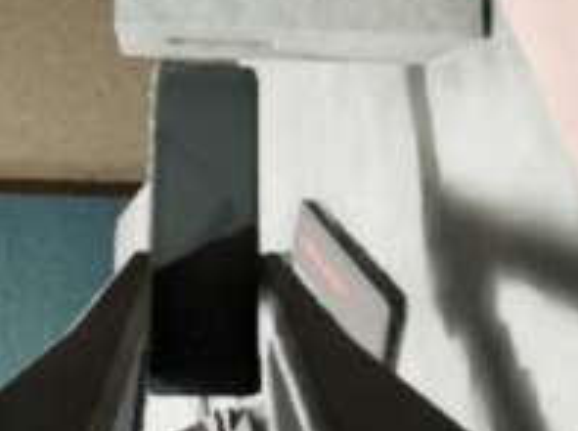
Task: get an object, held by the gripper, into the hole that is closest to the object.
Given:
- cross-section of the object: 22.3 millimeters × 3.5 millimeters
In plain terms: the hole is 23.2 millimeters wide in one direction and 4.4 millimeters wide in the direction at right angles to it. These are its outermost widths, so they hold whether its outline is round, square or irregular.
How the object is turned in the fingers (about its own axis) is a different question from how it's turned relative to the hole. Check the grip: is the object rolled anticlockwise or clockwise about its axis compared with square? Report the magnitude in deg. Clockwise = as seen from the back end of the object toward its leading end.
5.5° clockwise
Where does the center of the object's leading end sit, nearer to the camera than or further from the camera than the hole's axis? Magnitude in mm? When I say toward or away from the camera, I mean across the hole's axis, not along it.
Unclear from this view: somewhere between 6 mm nearer and 5 mm further. A closer look or another angle would help.
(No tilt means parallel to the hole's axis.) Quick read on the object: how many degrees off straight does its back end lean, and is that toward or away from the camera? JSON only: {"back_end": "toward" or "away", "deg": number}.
{"back_end": "toward", "deg": 10.5}
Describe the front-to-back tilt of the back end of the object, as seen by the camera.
Leaning toward the camera
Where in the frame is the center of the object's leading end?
(205, 65)
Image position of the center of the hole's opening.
(223, 42)
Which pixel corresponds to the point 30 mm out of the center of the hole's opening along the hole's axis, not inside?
(220, 186)
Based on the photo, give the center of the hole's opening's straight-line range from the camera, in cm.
13.0 cm
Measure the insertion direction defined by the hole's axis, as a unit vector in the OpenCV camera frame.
[0.02, -0.99, 0.11]
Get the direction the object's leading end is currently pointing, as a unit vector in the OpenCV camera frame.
[0.02, -0.96, 0.29]
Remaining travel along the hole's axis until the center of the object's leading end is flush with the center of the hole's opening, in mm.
4 mm
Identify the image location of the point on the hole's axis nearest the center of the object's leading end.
(222, 62)
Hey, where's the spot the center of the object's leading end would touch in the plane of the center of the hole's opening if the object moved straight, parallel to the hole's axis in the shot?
(205, 45)
